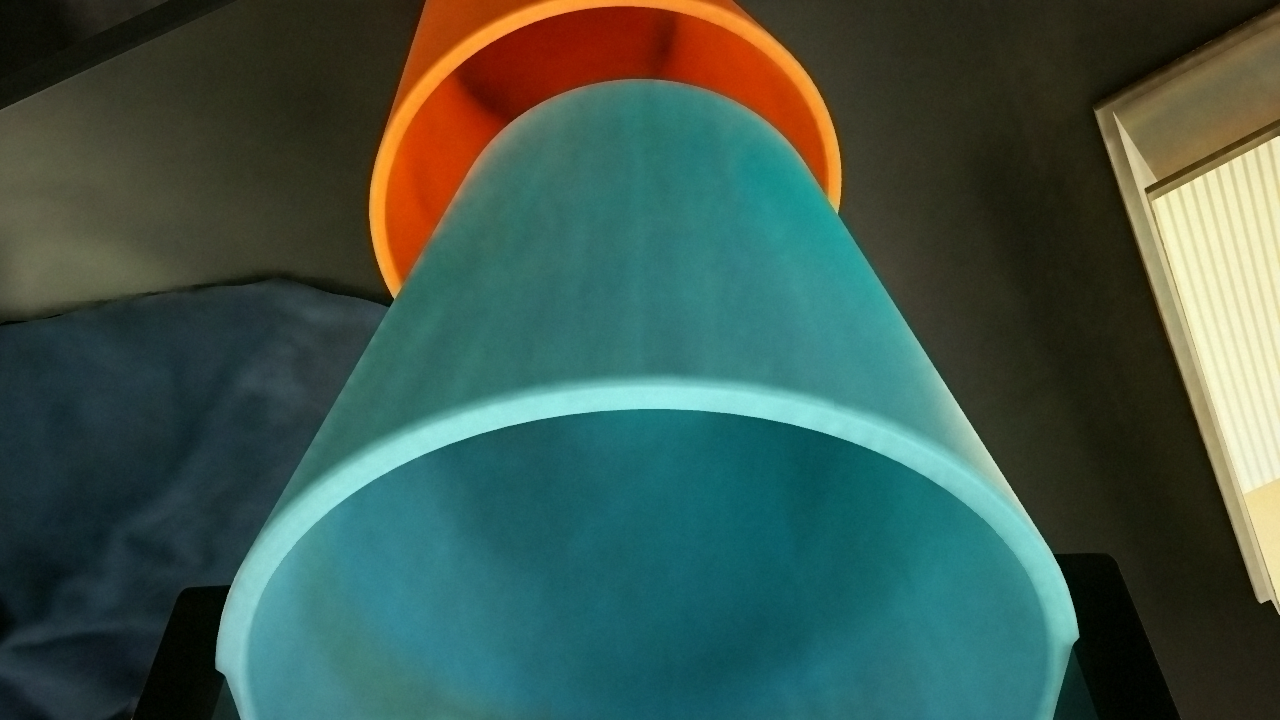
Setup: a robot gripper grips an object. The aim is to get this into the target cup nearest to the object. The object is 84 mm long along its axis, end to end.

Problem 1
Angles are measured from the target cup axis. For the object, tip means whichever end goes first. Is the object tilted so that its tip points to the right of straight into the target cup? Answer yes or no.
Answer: yes
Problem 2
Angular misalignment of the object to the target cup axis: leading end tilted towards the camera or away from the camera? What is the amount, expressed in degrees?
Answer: away, 5 deg
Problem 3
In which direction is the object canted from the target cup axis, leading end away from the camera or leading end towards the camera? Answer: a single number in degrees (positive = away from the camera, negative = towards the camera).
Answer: +5
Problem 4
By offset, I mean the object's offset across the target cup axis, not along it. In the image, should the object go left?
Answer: Yes
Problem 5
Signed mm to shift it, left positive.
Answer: 2.7 mm
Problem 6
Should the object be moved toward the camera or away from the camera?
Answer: away from the camera
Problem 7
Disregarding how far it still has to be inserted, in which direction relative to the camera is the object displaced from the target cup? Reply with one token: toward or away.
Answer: toward
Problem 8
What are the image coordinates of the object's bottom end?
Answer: [639, 250]
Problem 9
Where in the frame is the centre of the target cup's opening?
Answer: [612, 220]
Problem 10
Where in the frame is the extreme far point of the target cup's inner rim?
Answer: [657, 381]
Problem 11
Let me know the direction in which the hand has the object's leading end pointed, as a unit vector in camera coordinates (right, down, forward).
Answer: [-0.01, -0.59, 0.81]
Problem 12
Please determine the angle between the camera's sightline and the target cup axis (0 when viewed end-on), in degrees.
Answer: 34 deg
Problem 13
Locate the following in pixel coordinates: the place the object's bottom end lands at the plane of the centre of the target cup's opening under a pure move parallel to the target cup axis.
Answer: [618, 179]
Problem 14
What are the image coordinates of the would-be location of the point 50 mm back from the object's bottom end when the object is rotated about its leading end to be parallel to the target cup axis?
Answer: [707, 489]
